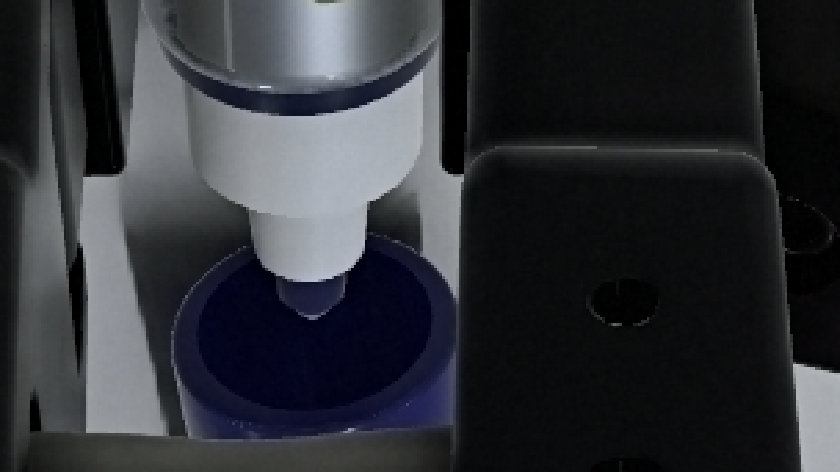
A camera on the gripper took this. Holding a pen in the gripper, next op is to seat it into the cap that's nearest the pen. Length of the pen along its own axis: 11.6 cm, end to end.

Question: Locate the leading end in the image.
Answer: [312, 321]

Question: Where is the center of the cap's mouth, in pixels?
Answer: [314, 324]

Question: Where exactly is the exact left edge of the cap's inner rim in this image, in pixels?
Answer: [196, 341]

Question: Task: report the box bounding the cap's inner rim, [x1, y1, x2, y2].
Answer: [197, 242, 431, 410]

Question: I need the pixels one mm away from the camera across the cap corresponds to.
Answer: 10.8

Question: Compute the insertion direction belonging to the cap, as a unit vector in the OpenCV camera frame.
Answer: [0.05, 0.75, 0.66]

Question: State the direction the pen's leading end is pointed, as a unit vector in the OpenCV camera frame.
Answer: [-0.02, 0.75, 0.66]

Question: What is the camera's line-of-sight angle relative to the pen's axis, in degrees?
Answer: 45

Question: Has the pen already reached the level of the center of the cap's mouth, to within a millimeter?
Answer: yes

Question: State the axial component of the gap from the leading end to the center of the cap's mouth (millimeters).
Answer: 1

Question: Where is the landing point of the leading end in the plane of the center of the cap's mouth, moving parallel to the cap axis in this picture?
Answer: [313, 329]

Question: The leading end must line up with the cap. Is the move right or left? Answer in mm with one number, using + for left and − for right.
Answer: 0

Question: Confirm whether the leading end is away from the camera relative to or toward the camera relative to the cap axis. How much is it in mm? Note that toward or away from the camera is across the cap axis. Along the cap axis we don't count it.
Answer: 0 mm

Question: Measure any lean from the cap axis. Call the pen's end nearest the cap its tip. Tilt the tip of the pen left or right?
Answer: Right
